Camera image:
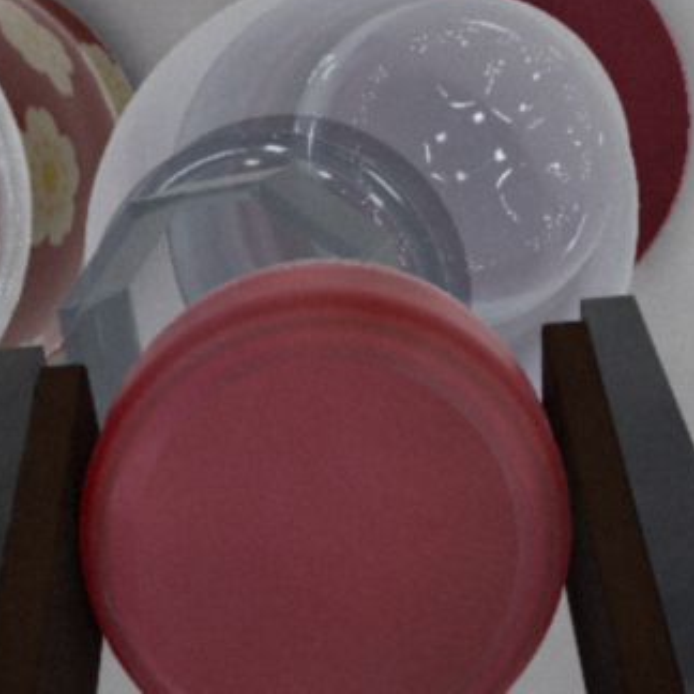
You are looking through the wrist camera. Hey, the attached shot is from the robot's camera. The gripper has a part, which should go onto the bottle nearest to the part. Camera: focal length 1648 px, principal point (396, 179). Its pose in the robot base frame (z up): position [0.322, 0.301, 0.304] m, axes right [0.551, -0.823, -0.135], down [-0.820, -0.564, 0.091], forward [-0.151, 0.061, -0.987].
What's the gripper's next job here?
Swing the part's rear end 10 degrees to the left, pivoting on its leading end. Move the part 9.3 mm to the left and 7.5 mm toward the top of the picture. Then guide it straight on.

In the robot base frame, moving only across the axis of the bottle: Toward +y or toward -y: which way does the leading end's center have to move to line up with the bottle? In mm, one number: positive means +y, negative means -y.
11.9

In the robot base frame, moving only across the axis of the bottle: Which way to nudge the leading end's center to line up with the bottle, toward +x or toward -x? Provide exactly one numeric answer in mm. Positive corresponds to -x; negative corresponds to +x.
-1.1

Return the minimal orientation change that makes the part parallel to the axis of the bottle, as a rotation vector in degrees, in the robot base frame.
[-8, -6, 0]

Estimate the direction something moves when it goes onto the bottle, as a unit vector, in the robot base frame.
[0.00, 0.00, -1.00]

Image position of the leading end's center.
(327, 472)

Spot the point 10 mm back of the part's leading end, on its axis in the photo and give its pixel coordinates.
(326, 511)

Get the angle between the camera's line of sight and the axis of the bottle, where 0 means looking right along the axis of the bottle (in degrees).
18 degrees

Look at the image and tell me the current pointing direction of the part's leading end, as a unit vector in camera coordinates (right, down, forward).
[-0.04, -0.09, 1.00]

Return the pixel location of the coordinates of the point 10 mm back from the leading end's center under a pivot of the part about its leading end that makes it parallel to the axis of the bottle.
(301, 511)

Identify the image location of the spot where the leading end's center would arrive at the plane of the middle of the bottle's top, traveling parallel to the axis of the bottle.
(341, 451)

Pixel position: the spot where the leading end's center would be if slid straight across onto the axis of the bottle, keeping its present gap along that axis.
(203, 367)
